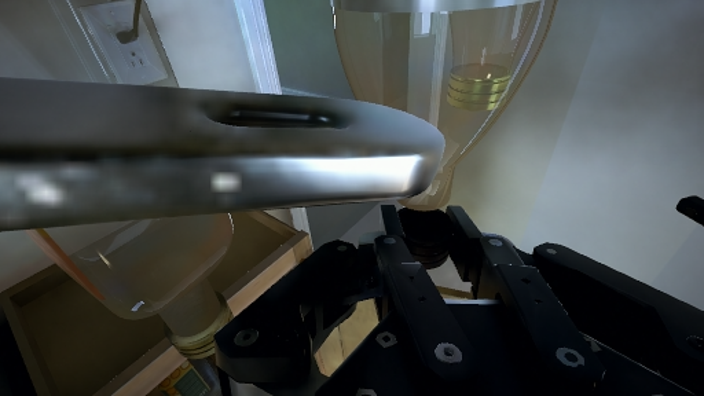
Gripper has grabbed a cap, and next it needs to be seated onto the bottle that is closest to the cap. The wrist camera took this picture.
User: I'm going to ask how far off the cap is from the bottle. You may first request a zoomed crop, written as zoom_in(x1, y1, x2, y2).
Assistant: zoom_in(370, 120, 510, 260)
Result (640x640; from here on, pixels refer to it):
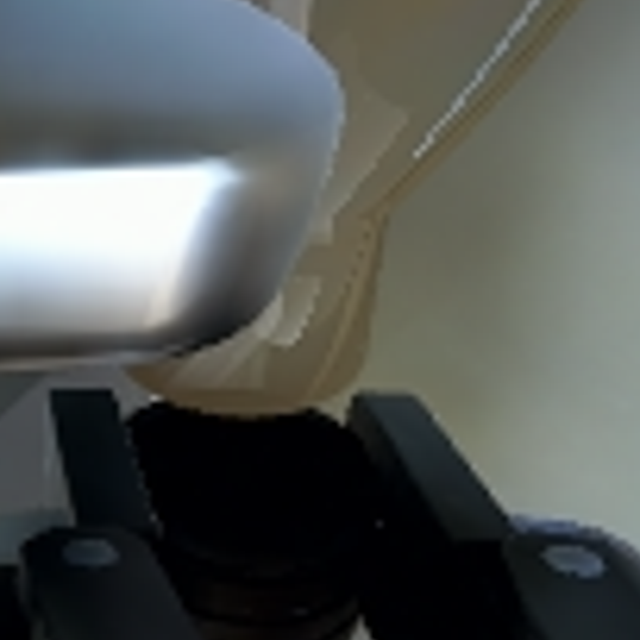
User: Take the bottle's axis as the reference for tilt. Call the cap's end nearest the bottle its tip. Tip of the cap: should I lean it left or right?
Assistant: Left.
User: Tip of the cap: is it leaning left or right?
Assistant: Right.
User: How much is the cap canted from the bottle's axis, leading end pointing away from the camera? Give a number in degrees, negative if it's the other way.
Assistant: 2
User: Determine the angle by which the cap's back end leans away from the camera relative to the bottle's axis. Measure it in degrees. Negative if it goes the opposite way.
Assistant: -2
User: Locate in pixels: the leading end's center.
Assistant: (245, 470)
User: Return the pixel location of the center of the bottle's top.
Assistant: (236, 336)
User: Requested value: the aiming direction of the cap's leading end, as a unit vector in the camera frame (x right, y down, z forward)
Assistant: [0.00, -0.81, -0.59]
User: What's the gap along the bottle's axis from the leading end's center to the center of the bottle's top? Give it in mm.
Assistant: 17.9 mm
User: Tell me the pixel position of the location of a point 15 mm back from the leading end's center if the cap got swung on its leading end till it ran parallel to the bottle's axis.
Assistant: (236, 569)
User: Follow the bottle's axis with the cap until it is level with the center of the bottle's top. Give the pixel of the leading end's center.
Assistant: (257, 336)
